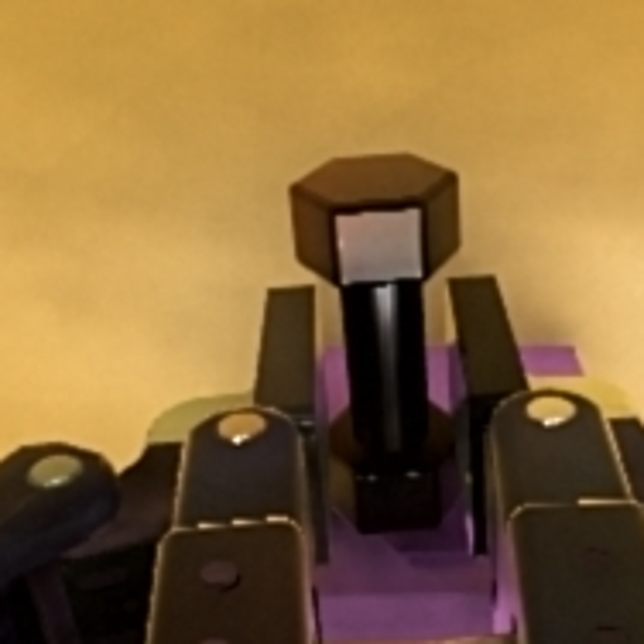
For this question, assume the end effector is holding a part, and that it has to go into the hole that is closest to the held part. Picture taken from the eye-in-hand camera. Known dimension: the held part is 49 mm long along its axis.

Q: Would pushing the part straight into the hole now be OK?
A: Not yet. Swing the part's back end 4.2° to the right, pivoting on its leading end. Shift the part 8.7 mm to the right. Then push it straight in.
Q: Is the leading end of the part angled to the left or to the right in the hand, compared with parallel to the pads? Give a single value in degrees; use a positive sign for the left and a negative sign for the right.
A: -0.6
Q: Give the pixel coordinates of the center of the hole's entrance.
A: (455, 514)
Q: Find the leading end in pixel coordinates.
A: (396, 498)
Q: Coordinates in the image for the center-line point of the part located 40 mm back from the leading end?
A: (377, 243)
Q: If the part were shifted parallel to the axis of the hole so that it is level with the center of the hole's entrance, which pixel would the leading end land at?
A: (395, 506)
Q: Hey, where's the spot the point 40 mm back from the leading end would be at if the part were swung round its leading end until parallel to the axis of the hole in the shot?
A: (401, 239)
